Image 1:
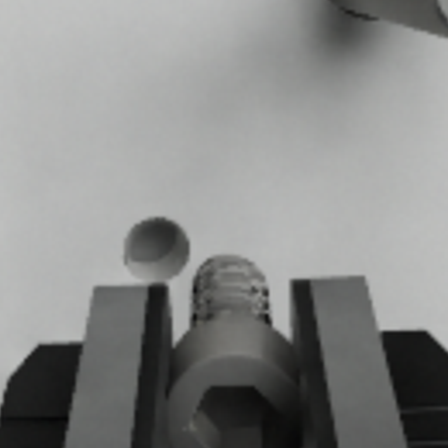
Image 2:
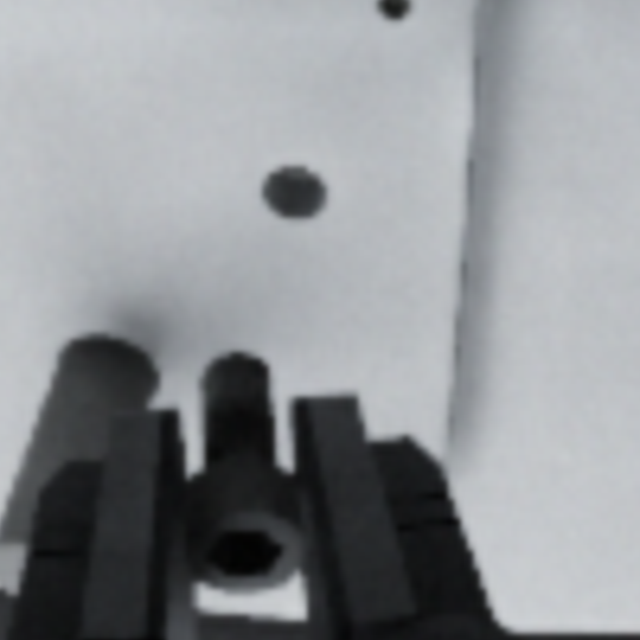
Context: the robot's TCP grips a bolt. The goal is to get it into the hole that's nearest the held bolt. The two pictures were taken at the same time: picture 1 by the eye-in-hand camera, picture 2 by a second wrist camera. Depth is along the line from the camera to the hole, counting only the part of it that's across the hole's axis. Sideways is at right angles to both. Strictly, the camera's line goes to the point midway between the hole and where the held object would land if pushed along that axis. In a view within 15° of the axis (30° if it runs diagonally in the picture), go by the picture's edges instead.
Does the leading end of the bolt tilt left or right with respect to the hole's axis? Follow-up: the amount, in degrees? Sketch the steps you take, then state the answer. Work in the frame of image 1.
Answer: Leading end at (229, 288)
20 mm back along its center line: (233, 376)
If it were straight, that would be at (273, 353)
The difference has a component of 45.6 px left
At about 10.73 px/mm, that's 45.6 / 10.73 = 4.2 mm
Its tail end leans asin(4.2 / 20) = 12° that way, so its leading end points right
So: Right, 12°
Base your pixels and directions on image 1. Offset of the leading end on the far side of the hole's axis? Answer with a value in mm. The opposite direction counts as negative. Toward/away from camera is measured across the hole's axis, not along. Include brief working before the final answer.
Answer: Image 1: leading end at (229, 288), hole at (156, 251)
Image 2: leading end at (235, 377), hole at (295, 193)
Let g be the gap along the axis, d the offset away from image 1's camera, and s the offset to the right in image 1
s ≈ 5.3 mm
In image 1 it looks 7.3 mm out along the axis: 0.31 g + 0.95 d - 0.05 s = 7.3
In image 2 it looks 22.7 mm out along the axis: 0.6 g - 0.64 d + 0.48 s = 22.7
Solving: g = 31.2 mm, d = -2.2 mm
So: -2.2
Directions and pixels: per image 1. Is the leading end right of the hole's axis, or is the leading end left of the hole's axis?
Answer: Right
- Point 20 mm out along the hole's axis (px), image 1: (180, 297)
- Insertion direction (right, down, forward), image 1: [-0.16, -0.14, 0.98]
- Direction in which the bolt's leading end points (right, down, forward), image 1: [0.02, -0.24, 0.97]
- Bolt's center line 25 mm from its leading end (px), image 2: (243, 531)
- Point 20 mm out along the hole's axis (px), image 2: (277, 289)
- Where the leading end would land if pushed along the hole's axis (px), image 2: (269, 217)
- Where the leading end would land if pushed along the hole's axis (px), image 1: (182, 217)
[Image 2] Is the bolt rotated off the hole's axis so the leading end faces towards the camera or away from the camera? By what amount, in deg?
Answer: Away, 8°
